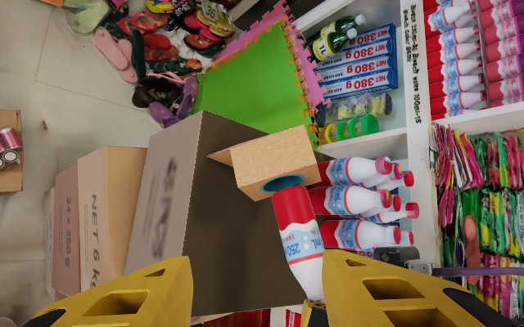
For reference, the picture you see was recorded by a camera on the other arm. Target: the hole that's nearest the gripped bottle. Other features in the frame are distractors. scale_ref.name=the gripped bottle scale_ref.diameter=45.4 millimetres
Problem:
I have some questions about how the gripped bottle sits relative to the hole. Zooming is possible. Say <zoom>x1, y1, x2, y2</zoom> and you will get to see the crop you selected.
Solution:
<zoom>210, 107, 430, 327</zoom>
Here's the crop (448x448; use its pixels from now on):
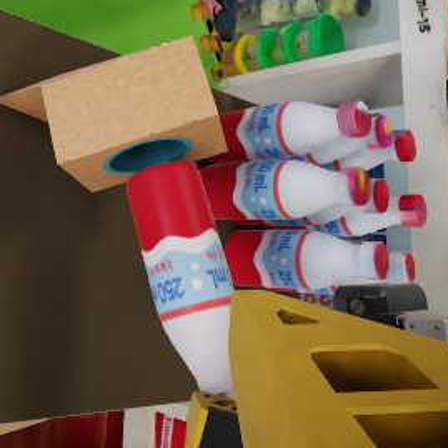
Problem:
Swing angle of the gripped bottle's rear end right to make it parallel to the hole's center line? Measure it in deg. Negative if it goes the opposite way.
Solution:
0
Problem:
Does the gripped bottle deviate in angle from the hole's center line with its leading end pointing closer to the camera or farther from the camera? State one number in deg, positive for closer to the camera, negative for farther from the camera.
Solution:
1
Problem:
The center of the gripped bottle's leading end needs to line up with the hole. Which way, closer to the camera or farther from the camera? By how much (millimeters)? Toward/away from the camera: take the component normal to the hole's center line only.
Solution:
Hard to tell from this view: somewhere between 18.0 mm closer and 5.0 mm closer. I'd look again from closer, or from another side.
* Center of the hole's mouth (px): (147,156)
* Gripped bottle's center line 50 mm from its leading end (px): (182,252)
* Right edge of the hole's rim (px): (186,145)
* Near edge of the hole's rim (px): (143,143)
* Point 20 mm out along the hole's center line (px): (156,187)
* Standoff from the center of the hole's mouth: 7.8 mm
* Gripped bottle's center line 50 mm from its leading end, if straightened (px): (182,252)
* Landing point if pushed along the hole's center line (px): (157,160)
